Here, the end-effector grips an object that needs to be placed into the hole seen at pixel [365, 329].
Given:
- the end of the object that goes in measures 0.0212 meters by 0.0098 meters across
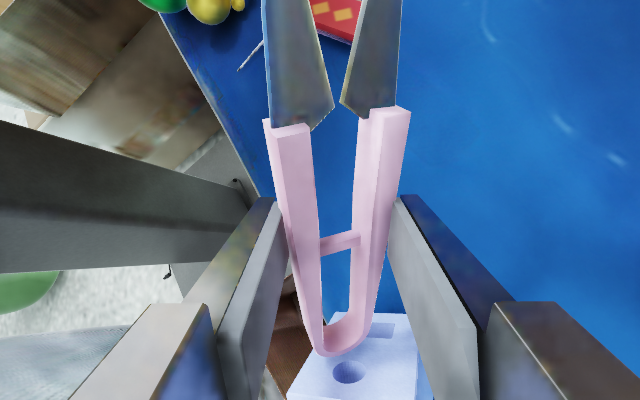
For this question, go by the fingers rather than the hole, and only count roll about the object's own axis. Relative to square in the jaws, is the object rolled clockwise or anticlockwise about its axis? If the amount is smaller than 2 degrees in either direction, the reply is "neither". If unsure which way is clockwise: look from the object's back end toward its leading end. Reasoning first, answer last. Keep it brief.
Across its leading end, its midline runs from [323, 347] to [350, 336]
Square in the fingers, that would run from [322, 341] to [352, 341]
So it's rolled about 22° anticlockwise
=> anticlockwise
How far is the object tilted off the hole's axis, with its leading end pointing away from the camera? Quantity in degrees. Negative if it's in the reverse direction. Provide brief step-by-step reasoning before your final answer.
If it were straight, the object would be seen about 59° from end-on
It's seen about 31° from end-on
Its back end leans 59 - 31 = 28° nearer to the camera, so its leading end points further from the camera
=> 28
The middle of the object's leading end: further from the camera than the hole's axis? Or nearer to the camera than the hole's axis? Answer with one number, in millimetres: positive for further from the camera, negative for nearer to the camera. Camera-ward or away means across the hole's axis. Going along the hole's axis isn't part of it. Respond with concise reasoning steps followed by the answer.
Leading end at [337, 341], hole at [365, 329]
Gap along the axis ≈ 7.0 mm
Pushed straight in, it lands at [340, 361]
Its miss has a component of 28.3 px nearer to the camera
Scale that way ≈ 1.61 px/mm
Offset = 28.3 / 1.61 = 17.6 mm
=> -17.6
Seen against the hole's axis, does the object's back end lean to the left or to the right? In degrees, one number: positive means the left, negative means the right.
-6
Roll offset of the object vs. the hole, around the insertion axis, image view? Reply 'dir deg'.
ccw 38
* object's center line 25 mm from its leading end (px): [337, 292]
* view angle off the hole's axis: 60 degrees
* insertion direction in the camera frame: [0.15, 0.98, 0.10]
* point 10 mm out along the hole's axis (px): [361, 305]
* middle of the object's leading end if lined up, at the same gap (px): [362, 312]
